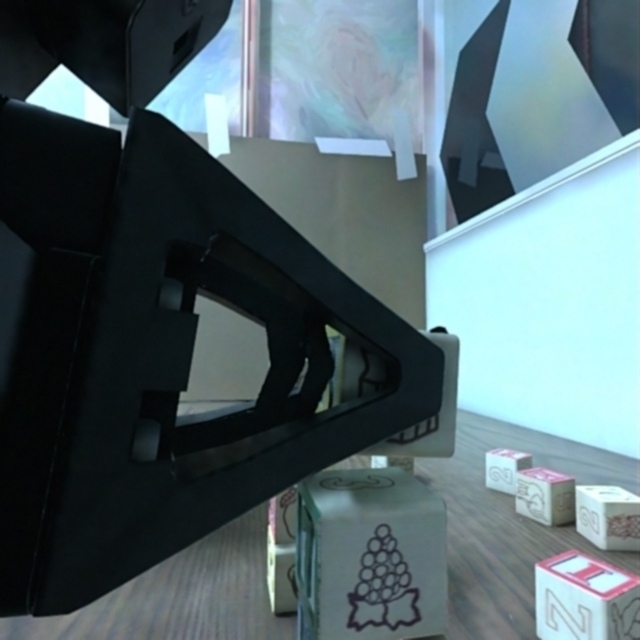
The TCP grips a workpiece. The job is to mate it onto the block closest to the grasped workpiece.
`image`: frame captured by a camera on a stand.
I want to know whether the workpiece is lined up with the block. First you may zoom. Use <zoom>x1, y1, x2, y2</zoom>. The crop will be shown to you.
<zoom>260, 310, 540, 590</zoom>
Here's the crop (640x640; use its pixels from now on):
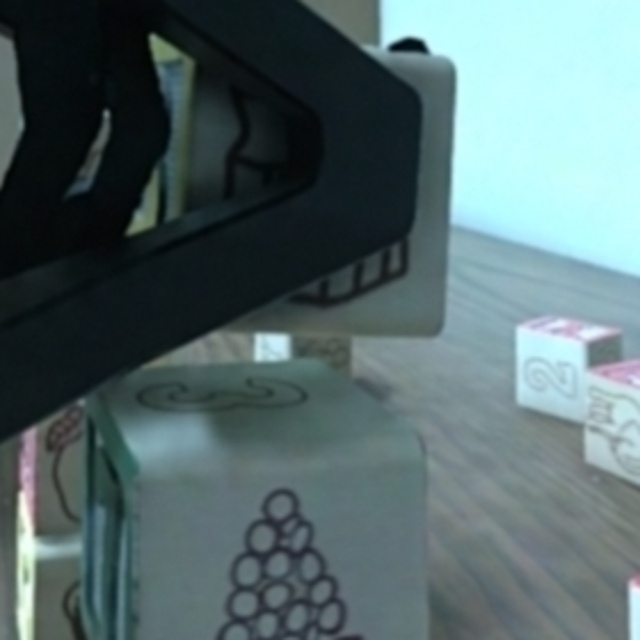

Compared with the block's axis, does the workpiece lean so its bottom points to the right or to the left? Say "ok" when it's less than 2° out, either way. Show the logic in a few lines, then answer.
Bottom at (256, 309)
20 mm back along its center line: (268, 133)
If it were straight, that would be at (256, 133)
The difference has a component of 12.1 px to the right
At about 8.72 px/mm, that's 12.1 / 8.72 = 1.4 mm
Its upper end leans asin(1.4 / 20) = 4° that way, so its bottom points to the left
=> Left

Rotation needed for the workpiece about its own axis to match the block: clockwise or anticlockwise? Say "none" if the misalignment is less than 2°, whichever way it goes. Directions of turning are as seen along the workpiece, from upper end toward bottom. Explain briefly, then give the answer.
Across its bottom, its midline runs from (130, 305) to (373, 314)
Matched to the block, that would run from (128, 304) to (376, 315)
So it's rolled about 3° anticlockwise
=> Clockwise

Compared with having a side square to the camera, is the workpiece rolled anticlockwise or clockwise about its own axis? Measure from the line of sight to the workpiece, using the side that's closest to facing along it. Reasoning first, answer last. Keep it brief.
Across its bottom, its midline runs from (130, 305) to (373, 314)
Square to the camera, that would run from (127, 295) to (390, 324)
So it's rolled about 23° anticlockwise
=> Anticlockwise

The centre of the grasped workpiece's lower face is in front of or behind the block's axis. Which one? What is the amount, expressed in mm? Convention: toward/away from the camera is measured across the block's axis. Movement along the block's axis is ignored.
Behind, 1.4 mm

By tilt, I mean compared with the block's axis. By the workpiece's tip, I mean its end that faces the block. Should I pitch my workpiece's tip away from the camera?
Yes.

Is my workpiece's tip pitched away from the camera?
No.

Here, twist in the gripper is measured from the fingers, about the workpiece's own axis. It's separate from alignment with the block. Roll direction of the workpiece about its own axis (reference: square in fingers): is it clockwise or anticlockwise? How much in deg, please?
Clockwise, 8°

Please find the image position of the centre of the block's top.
(238, 396)

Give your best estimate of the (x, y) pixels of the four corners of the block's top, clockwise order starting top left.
(83, 365), (314, 353), (428, 433), (131, 455)

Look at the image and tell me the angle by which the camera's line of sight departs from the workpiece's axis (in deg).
80°

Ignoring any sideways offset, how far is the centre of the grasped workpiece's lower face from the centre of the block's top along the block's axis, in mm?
9.3 mm

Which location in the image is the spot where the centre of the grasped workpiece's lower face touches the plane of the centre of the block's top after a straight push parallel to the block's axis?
(255, 393)

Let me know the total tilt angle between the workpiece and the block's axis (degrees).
5°
